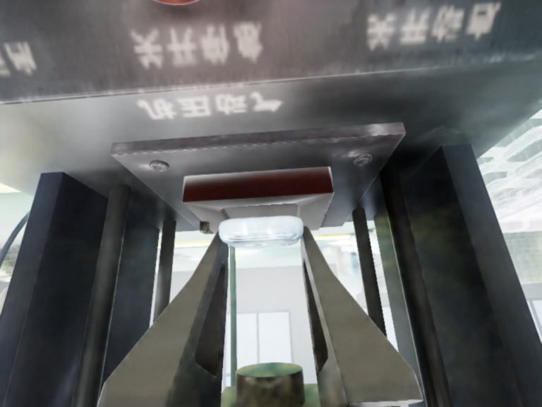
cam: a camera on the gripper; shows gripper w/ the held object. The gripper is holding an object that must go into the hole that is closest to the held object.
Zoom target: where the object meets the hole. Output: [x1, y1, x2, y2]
[150, 40, 380, 270]
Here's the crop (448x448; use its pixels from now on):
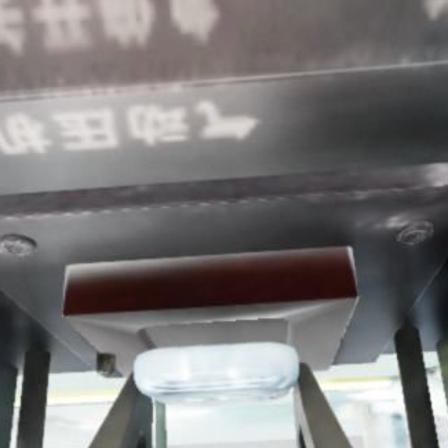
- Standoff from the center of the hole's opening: 14 mm
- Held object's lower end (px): [219, 359]
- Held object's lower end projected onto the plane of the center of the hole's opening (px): [217, 311]
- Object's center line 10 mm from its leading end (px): [220, 397]

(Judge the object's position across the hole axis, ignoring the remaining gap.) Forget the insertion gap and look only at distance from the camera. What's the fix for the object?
Move it away from the camera.

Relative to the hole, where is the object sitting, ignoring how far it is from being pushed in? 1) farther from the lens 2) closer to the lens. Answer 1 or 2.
2

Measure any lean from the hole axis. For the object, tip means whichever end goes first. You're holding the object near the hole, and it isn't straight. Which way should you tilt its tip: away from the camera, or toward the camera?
away
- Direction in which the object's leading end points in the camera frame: [-0.05, -0.97, 0.24]

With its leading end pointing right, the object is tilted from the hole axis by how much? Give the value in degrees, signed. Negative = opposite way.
0
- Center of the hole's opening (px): [220, 348]
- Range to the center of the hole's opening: 17.6 cm
